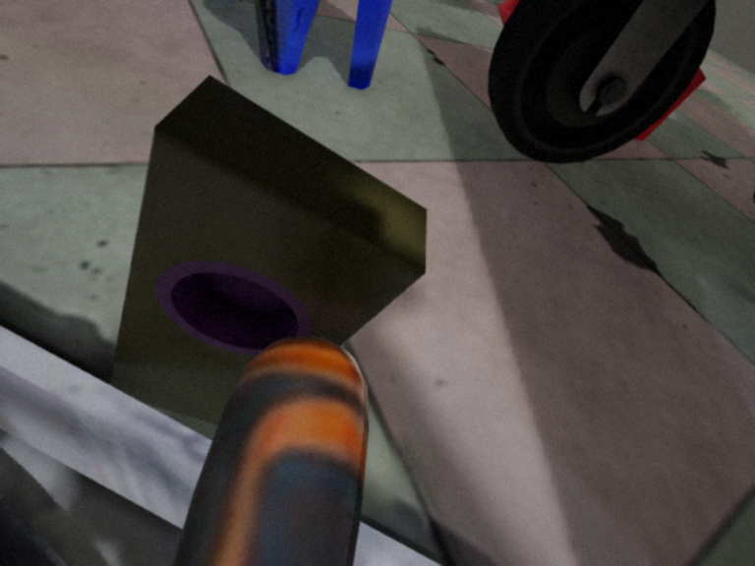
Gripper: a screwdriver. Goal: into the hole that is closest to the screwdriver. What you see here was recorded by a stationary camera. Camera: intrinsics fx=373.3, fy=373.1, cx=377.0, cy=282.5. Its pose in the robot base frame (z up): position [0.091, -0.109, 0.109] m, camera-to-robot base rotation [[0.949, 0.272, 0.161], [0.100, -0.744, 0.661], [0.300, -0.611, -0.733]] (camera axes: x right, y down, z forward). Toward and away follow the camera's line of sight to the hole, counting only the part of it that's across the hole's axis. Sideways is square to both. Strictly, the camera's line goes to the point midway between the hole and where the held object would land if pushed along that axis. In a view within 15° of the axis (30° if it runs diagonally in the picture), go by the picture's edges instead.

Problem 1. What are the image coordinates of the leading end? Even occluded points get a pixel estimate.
(314, 351)
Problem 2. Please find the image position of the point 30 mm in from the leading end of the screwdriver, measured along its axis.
(281, 496)
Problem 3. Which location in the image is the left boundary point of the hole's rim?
(170, 296)
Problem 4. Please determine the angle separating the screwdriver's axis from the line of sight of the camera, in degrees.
56°
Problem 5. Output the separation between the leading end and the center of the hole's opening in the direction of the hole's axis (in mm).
4.4 mm
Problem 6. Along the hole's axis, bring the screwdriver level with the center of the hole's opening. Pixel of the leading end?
(317, 335)
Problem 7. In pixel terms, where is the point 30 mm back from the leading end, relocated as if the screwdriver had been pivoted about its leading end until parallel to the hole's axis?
(277, 499)
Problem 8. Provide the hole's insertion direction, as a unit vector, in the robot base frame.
[0.00, 1.00, 0.00]
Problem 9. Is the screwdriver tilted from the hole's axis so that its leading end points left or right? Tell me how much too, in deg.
0°
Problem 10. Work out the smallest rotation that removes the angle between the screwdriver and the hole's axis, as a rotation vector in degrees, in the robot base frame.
[5, 0, -1]
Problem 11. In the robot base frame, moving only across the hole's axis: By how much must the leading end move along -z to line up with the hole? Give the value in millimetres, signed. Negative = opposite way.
+0.5
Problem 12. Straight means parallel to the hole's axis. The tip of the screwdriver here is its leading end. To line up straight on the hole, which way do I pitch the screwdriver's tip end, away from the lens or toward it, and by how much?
Toward the lens, 5°
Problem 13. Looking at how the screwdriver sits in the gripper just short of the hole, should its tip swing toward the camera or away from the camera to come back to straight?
Its tip should swing 5° toward the camera.
